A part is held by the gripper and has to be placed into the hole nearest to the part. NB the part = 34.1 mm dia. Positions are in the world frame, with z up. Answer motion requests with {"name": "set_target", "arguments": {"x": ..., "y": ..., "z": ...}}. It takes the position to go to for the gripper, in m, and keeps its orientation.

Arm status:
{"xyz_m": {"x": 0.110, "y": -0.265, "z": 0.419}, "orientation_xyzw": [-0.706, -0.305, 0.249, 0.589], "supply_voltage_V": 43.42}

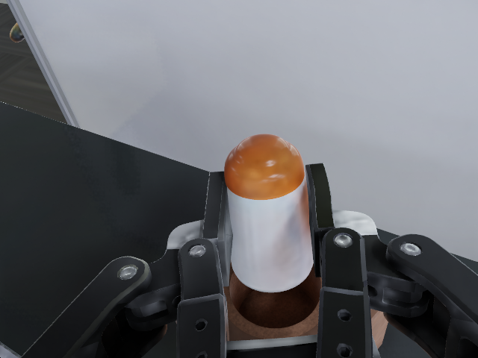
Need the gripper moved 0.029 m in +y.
{"name": "set_target", "arguments": {"x": 0.110, "y": -0.236, "z": 0.419}}
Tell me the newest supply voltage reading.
43.42 V
